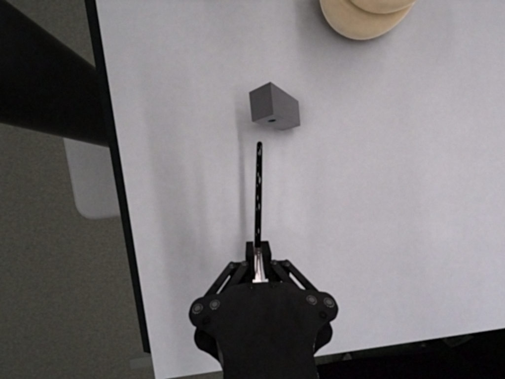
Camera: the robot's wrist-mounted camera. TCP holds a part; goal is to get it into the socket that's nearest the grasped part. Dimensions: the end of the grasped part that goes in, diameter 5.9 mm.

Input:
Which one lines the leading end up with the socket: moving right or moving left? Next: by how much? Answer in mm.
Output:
13.3 mm right
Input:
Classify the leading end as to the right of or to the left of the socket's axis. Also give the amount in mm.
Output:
13.3 mm left
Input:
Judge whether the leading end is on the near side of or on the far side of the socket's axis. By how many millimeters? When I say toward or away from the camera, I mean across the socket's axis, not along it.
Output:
Unclear from this view: probably between 11.0 mm to the near side and 3.0 mm to the far side. I'd look again from closer, or from another side.
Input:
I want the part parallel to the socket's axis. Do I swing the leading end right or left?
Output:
Left
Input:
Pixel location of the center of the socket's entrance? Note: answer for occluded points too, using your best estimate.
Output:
[271, 120]
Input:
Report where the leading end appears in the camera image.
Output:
[259, 141]
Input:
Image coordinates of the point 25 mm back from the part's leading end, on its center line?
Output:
[259, 168]
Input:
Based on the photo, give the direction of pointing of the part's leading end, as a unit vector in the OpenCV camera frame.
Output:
[0.01, -1.00, -0.09]
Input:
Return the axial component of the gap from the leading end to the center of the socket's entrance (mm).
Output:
19.4
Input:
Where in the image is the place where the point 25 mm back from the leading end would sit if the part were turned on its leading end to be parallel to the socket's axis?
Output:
[262, 168]
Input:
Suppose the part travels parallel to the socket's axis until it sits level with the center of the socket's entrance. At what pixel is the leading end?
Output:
[257, 119]
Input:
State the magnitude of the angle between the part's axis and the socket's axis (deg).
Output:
7.0
